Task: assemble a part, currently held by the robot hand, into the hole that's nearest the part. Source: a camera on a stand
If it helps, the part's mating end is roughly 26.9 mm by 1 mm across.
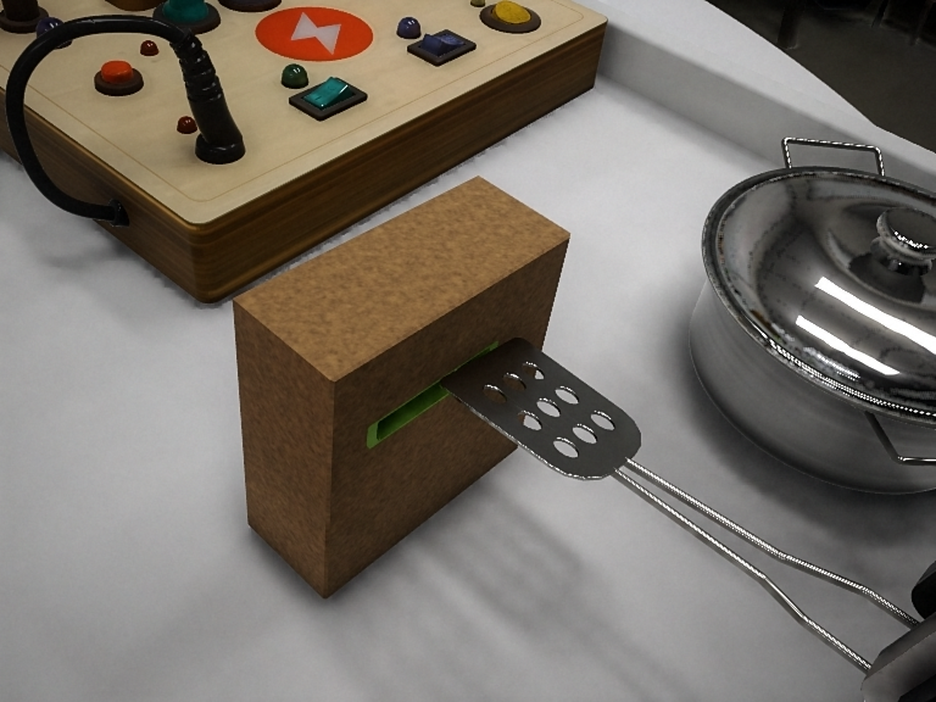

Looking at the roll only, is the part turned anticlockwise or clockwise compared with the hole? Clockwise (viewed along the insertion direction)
clockwise
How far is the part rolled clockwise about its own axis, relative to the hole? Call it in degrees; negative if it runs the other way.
8
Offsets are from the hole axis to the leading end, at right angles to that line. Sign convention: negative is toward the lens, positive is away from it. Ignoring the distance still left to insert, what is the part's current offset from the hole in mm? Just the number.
5.3
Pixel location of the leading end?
(478, 357)
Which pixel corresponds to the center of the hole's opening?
(435, 392)
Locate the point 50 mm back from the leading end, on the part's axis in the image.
(681, 504)
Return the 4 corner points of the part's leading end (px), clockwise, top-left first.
(436, 379), (518, 334), (517, 337), (435, 382)
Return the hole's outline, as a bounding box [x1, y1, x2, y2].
[376, 346, 490, 443]
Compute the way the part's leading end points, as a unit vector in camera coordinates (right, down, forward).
[-0.73, -0.53, 0.43]
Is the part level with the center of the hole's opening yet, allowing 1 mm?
yes
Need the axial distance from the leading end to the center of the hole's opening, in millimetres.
0.4 mm
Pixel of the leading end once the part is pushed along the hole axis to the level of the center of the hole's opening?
(476, 356)
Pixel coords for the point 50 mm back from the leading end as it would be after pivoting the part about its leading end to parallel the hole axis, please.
(679, 507)
